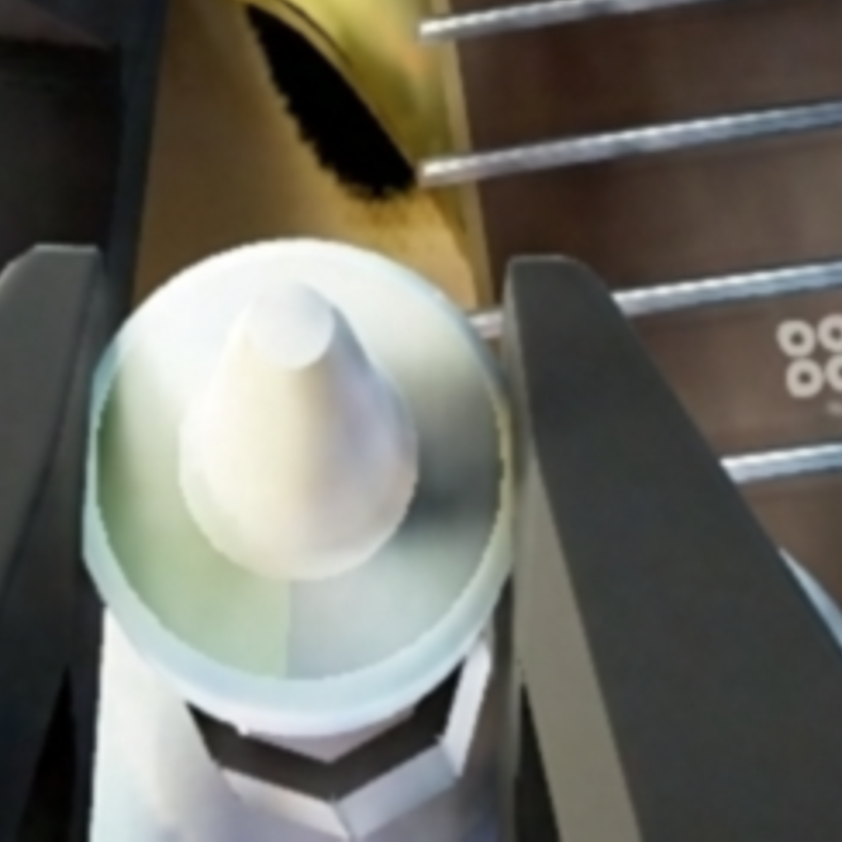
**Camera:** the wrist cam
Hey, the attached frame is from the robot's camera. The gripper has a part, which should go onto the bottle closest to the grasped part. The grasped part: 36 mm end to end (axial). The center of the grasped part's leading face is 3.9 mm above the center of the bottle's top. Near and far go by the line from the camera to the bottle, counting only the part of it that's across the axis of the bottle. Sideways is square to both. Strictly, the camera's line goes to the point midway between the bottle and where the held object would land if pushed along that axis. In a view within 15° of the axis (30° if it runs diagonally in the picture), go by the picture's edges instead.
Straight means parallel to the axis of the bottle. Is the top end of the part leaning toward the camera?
Yes
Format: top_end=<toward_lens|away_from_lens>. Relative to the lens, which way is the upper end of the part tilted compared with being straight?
top_end=toward_lens
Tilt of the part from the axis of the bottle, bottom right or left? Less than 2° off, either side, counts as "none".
left
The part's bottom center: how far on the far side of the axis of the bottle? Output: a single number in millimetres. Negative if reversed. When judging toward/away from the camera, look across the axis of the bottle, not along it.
3.5
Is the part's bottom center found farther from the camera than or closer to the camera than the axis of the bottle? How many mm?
3.5 mm farther
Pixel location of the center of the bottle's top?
(319, 630)
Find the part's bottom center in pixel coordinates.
(301, 507)
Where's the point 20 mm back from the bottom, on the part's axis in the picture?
(295, 418)
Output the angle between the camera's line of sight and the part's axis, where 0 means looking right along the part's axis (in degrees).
8
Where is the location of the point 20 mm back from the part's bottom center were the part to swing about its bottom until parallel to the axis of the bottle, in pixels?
(232, 337)
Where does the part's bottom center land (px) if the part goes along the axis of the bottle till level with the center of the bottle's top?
(312, 535)
